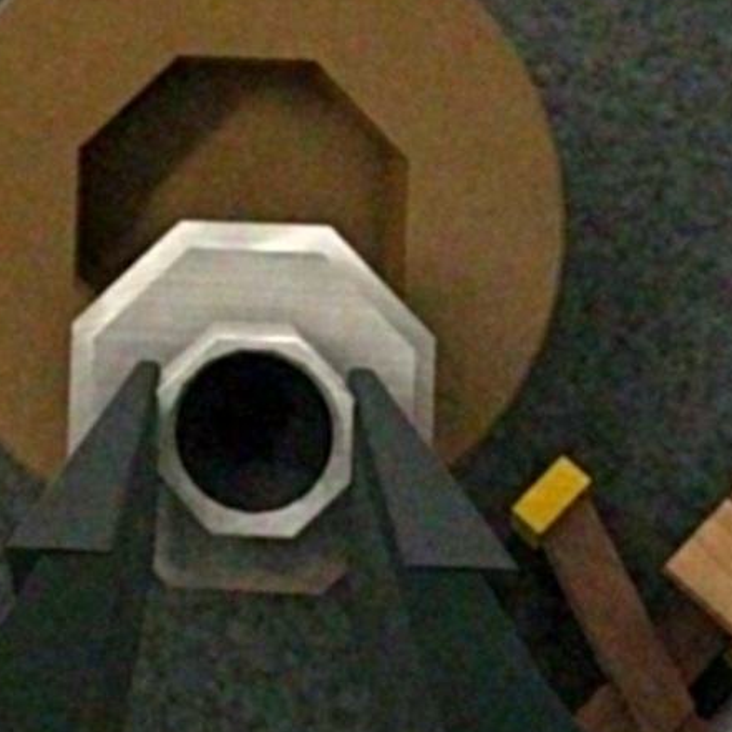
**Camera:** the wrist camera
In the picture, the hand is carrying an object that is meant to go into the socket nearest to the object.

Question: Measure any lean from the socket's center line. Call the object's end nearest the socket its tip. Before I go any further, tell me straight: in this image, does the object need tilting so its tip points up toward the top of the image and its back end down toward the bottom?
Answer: Yes

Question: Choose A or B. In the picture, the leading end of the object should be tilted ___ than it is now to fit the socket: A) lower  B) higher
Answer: B

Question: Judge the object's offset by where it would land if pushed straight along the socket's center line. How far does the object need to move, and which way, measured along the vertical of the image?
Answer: 21.7 mm toward the top

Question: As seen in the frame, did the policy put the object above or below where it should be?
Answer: Below

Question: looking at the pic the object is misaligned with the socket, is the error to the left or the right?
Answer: to the left

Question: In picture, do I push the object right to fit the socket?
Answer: Yes

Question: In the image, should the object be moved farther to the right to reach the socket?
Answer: Yes

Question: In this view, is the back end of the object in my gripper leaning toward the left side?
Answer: Yes
